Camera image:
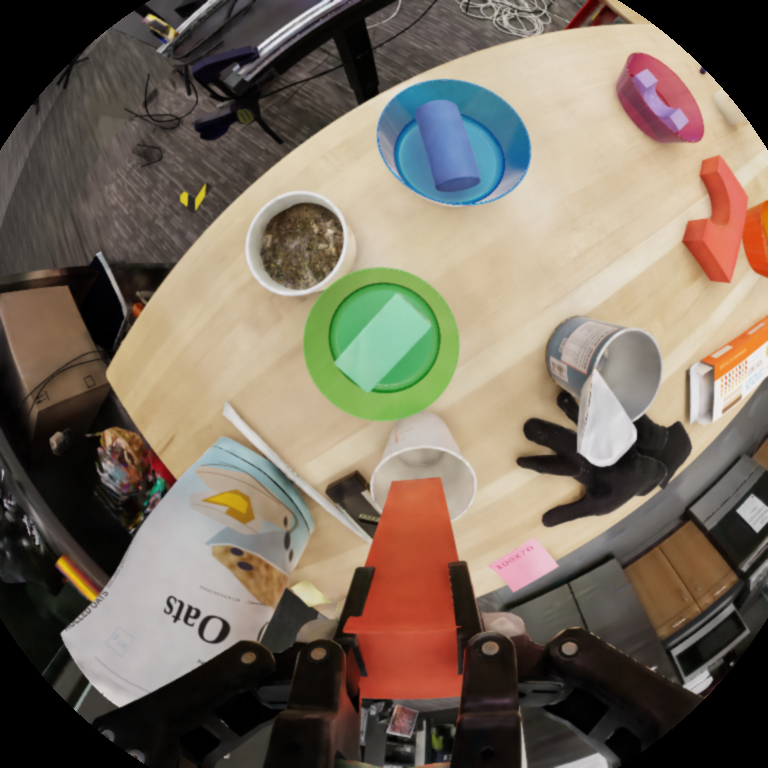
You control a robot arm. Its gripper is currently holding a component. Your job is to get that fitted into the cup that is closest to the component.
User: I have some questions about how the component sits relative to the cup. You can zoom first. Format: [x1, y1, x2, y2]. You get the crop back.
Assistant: [260, 400, 620, 760]
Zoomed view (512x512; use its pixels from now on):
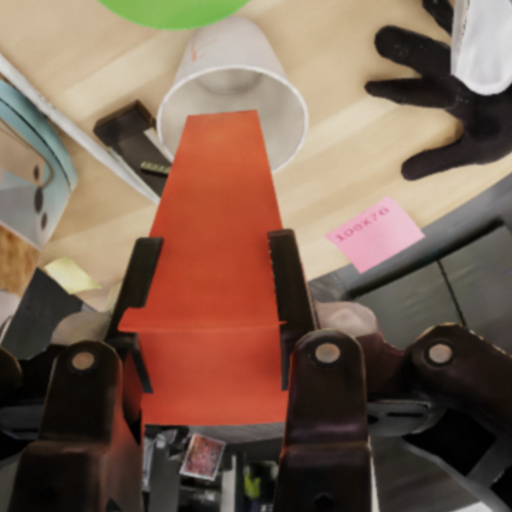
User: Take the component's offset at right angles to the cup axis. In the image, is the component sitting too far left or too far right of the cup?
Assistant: Left
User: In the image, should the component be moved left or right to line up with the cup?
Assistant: Right
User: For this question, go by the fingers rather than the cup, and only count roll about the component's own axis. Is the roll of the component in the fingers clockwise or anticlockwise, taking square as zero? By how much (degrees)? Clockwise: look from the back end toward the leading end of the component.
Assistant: 1.1° clockwise
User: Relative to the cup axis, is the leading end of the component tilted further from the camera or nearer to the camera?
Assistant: further
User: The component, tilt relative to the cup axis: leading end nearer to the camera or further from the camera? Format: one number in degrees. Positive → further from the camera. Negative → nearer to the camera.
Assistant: 18.0
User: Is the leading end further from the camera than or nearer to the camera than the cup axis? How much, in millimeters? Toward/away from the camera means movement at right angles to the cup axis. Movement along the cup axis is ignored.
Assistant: 5 mm further
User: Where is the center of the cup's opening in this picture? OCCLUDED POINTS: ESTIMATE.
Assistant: (232, 130)
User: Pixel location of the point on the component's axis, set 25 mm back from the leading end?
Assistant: (224, 165)
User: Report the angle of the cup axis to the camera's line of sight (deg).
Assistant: 37.4
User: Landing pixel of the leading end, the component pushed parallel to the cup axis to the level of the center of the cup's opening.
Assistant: (224, 139)
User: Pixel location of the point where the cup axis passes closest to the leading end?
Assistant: (233, 137)
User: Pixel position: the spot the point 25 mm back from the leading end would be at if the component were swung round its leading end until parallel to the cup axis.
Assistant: (225, 179)
